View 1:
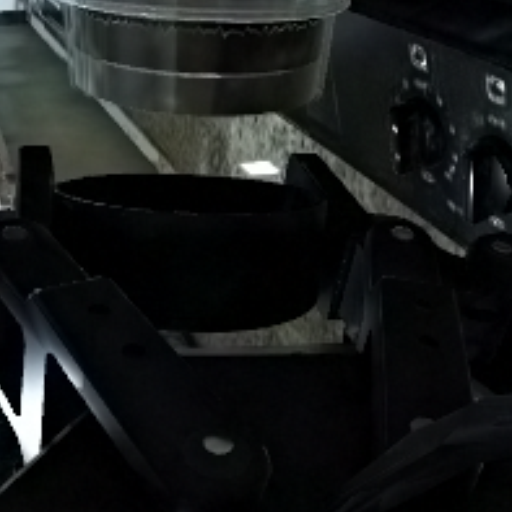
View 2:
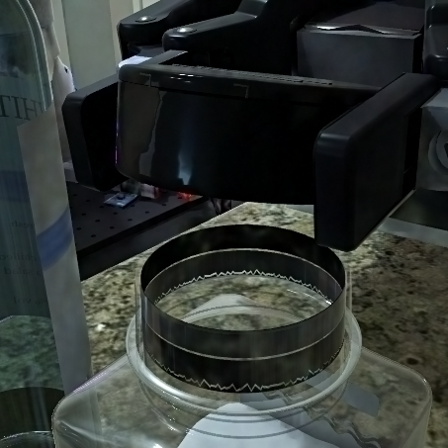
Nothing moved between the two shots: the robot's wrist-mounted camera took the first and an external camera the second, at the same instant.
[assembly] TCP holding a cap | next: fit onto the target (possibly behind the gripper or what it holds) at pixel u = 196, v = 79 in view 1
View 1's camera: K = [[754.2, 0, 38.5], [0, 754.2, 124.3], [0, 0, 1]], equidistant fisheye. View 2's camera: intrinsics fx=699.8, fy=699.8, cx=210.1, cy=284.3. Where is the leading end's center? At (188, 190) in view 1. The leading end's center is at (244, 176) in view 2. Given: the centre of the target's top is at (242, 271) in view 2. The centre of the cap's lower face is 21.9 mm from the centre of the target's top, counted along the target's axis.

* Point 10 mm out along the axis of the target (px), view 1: (193, 129)
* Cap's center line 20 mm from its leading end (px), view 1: (182, 288)
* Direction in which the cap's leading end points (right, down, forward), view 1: [0.03, -1.00, -0.06]
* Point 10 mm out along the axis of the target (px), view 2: (242, 231)
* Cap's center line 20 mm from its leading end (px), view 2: (254, 78)
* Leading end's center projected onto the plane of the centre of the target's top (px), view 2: (245, 265)
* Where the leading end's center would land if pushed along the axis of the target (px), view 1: (194, 82)

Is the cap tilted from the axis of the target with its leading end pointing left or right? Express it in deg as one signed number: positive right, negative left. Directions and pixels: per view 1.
-0.8

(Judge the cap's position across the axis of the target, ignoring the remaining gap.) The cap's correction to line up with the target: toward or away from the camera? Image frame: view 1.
Away

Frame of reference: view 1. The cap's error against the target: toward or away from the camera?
Toward

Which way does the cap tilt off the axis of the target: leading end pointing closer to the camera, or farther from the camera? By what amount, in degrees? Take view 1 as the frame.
Farther, 15.3 degrees

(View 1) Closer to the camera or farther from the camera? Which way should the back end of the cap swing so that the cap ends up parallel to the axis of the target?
Farther

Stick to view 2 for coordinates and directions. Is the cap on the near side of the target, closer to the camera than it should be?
No

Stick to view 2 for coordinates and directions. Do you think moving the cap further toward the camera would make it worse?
No

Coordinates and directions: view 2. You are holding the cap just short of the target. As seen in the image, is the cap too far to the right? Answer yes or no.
Yes

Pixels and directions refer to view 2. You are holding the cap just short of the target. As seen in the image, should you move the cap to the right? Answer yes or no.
No

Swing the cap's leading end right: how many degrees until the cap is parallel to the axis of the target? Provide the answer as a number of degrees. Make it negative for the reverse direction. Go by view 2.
6.3

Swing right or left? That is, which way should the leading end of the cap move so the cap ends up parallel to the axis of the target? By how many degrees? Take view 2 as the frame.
Right, 6.3 degrees
